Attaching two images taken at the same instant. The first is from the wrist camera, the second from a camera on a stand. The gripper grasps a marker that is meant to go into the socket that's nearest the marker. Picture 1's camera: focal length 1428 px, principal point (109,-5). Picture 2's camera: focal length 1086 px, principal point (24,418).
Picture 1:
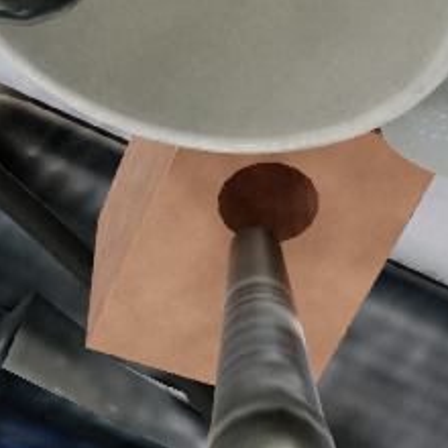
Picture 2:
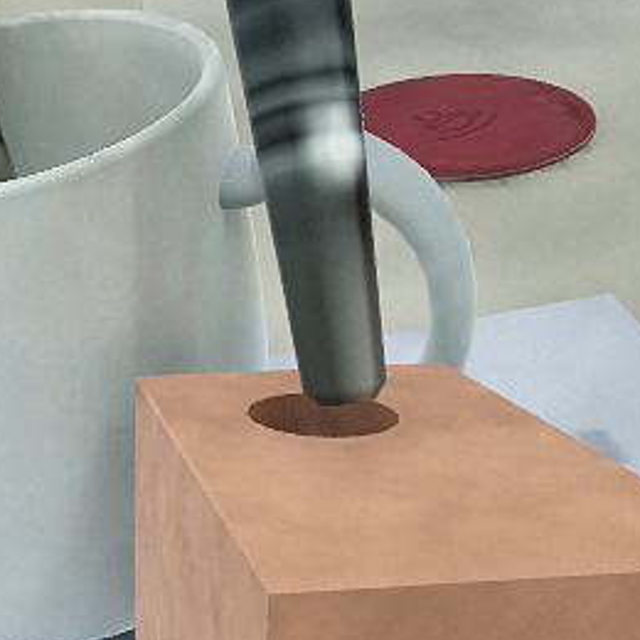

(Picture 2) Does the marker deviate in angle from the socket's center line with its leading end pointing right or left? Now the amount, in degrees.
Right, 11°
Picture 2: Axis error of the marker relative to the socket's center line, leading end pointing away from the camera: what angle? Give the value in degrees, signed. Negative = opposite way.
-12
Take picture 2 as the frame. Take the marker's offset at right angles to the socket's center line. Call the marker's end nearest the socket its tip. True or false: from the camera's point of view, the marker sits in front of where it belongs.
True
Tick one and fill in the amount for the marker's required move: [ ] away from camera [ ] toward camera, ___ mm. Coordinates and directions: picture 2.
Away from camera, 7.2 mm
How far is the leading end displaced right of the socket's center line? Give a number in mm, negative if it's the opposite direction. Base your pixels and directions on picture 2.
2.9
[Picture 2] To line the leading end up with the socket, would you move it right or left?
Left
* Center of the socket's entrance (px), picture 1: (268,203)
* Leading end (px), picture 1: (254,247)
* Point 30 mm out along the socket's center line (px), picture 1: (275,311)
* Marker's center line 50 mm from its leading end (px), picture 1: (263,371)
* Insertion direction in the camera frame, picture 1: [0.05, -0.48, 0.88]
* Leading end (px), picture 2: (347,402)
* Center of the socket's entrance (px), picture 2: (322,413)
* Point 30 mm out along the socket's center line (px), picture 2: (335,177)
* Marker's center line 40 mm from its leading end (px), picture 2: (298,72)
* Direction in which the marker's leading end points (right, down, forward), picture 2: [0.16, 0.99, 0.05]
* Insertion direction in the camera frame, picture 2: [0.03, 0.95, 0.31]
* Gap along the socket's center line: 3.9 mm
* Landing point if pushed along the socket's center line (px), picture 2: (345,432)
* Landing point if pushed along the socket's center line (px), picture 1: (254,234)
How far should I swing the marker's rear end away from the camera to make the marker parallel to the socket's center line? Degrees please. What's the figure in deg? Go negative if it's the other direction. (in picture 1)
17
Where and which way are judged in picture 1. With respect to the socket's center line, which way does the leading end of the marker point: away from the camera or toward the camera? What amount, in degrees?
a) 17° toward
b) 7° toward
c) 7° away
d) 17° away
d
